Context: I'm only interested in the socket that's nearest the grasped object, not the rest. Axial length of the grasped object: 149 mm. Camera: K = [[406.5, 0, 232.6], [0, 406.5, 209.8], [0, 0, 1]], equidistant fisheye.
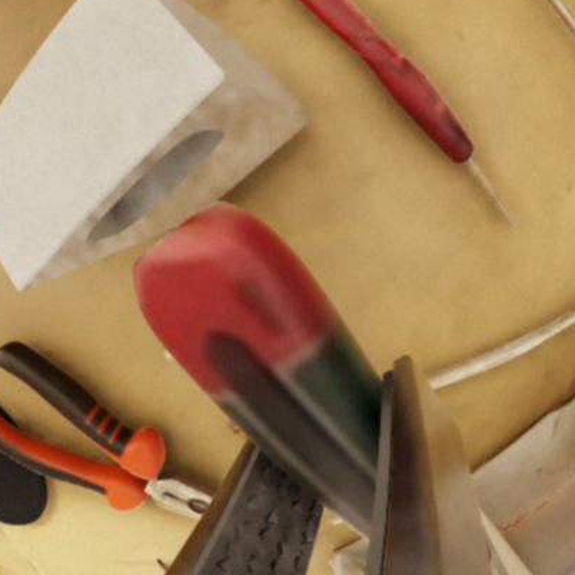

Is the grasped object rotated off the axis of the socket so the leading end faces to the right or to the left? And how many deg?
0°
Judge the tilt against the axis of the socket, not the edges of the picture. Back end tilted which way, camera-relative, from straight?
Away from the camera.
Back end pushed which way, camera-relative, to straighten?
Toward the camera.
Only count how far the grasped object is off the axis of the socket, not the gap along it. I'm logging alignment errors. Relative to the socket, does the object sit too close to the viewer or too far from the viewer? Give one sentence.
It sits too close to the viewer.
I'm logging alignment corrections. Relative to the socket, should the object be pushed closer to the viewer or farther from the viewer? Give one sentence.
It should be pushed farther from the viewer.
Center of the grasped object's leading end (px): [173, 231]
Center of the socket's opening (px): [153, 189]
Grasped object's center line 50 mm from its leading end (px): [329, 422]
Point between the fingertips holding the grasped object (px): [354, 435]
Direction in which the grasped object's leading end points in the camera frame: [-0.61, -0.79, 0.00]
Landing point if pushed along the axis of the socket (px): [143, 191]
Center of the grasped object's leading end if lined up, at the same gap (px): [182, 227]
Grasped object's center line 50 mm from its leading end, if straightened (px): [333, 431]
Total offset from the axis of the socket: 4 mm
